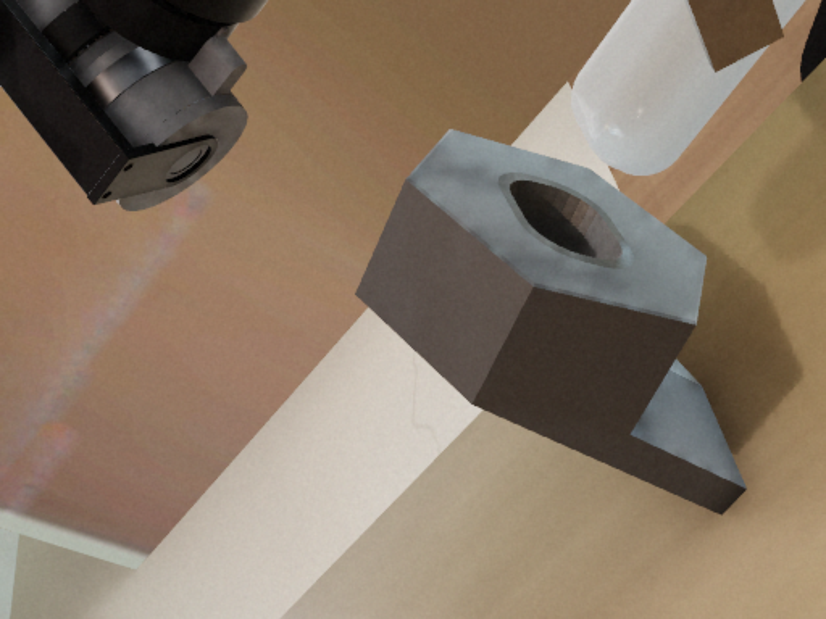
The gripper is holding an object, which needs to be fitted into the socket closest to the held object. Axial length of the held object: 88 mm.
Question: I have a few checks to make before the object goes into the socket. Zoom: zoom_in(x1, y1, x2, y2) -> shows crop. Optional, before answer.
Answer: zoom_in(376, 0, 826, 450)
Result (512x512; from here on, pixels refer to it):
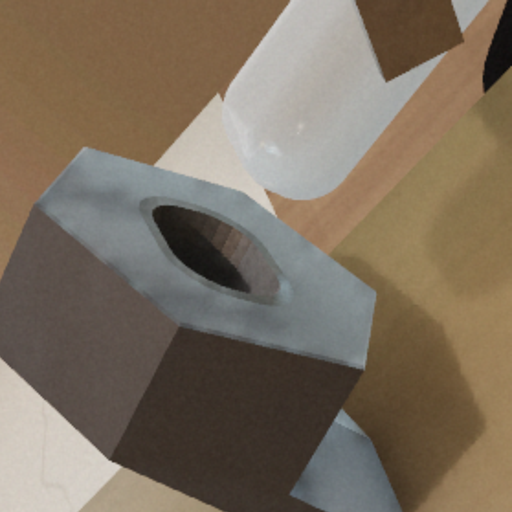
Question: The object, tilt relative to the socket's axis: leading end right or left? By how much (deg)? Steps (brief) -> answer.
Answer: Leading end at (257, 169)
30 mm back along its center line: (342, 58)
If it were straight, that would be at (321, 44)
The difference has a component of 24.7 px right
At about 4.85 px/mm, that's 24.7 / 4.85 = 5.1 mm
Its tail end leans asin(5.1 / 30) = 10° that way, so its leading end points left
Answer: left, 10°
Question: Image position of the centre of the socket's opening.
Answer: (215, 248)
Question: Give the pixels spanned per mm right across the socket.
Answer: 4.5
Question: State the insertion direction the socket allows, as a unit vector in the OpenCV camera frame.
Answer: [-0.38, 0.80, 0.47]
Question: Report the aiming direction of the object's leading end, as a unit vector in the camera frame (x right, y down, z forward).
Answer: [-0.52, 0.71, 0.48]
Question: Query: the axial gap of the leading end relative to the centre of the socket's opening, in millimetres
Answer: 20.8 mm
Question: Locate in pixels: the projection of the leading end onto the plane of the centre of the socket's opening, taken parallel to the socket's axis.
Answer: (216, 249)
